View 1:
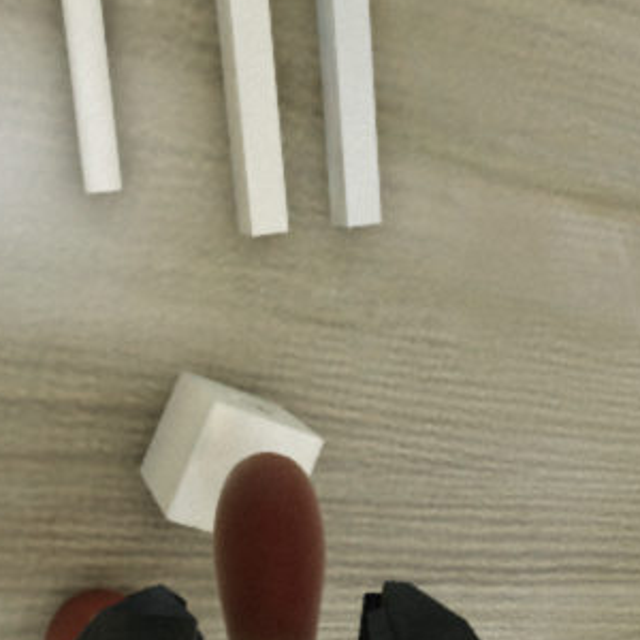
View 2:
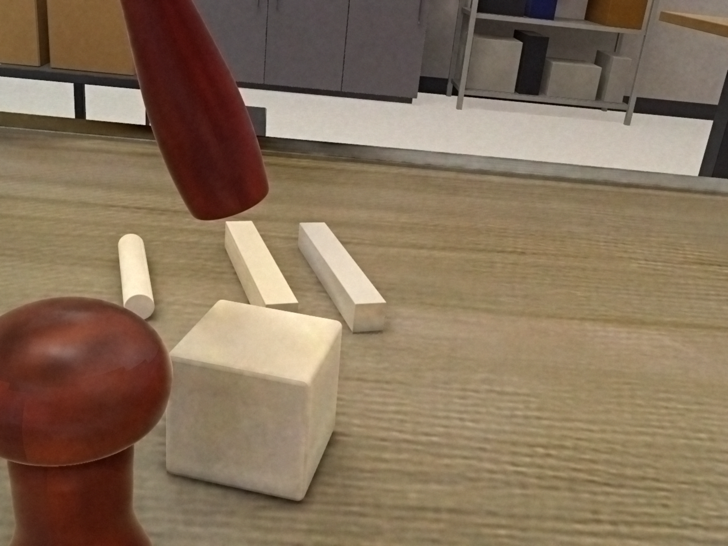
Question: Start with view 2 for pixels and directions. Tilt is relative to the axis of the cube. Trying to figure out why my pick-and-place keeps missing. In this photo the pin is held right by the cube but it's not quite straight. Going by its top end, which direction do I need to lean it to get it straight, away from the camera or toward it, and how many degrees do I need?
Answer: Away from the camera, 3°
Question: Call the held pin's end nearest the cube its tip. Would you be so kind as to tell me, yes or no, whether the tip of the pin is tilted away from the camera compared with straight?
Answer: Yes
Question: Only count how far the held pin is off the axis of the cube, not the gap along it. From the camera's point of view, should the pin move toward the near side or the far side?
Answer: Toward the near side.
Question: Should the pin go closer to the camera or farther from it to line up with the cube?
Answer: Closer
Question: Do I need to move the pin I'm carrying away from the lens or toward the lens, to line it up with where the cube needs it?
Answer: I need to move it toward the lens.
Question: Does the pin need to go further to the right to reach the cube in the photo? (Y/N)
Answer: Y
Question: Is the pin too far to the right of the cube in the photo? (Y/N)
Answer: N
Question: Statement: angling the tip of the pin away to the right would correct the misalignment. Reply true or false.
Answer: false
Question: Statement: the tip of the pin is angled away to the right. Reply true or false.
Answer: true
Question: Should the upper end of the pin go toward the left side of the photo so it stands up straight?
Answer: No
